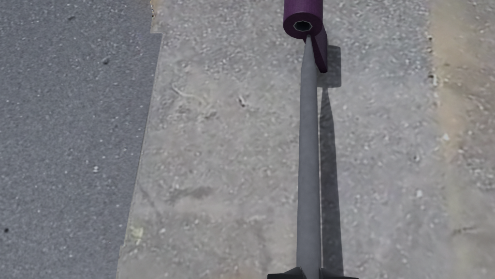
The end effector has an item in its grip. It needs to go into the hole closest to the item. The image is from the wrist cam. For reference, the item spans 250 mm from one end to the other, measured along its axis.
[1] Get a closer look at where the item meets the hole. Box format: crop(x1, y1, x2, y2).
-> crop(260, 0, 360, 100)
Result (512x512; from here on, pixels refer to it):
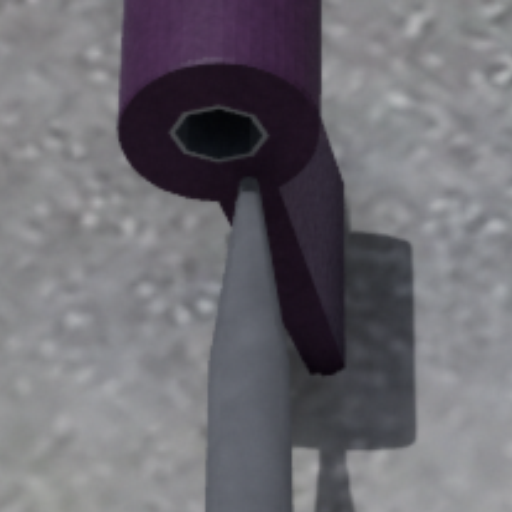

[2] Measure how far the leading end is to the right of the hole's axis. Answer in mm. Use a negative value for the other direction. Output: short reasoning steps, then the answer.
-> Leading end at (249, 183), hole at (218, 134)
Gap along the axis ≈ 0.9 mm
Pushed straight in, it lands at (249, 177)
Its miss has a component of 31.3 px to the right
Scale that way ≈ 9.72 px/mm
Offset = 31.3 / 9.72 = 3.2 mm
Final answer: 3.2

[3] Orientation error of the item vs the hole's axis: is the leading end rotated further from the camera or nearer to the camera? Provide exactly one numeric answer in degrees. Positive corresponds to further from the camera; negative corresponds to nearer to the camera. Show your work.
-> If it were straight, the item would be seen about 48° from end-on
It's seen about 44° from end-on
Its rear end leans 48 - 44 = 4° nearer to the camera, so its leading end points further from the camera
Final answer: 4

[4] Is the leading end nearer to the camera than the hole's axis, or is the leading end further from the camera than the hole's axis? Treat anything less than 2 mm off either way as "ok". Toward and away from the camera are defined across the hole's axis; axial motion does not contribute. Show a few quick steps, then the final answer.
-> Leading end at (249, 183), hole at (218, 134)
Gap along the axis ≈ 0.9 mm
Pushed straight in, it lands at (249, 177)
Its miss has a component of 42.8 px further from the camera
Scale that way ≈ 6.64 px/mm
Offset = 42.8 / 6.64 = 6.4 mm
Final answer: further

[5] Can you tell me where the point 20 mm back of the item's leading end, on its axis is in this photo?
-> (248, 325)

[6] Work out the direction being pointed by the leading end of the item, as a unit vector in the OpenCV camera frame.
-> [0.06, -0.82, 0.58]

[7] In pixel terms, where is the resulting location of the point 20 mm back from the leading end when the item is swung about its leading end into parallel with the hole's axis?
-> (246, 335)
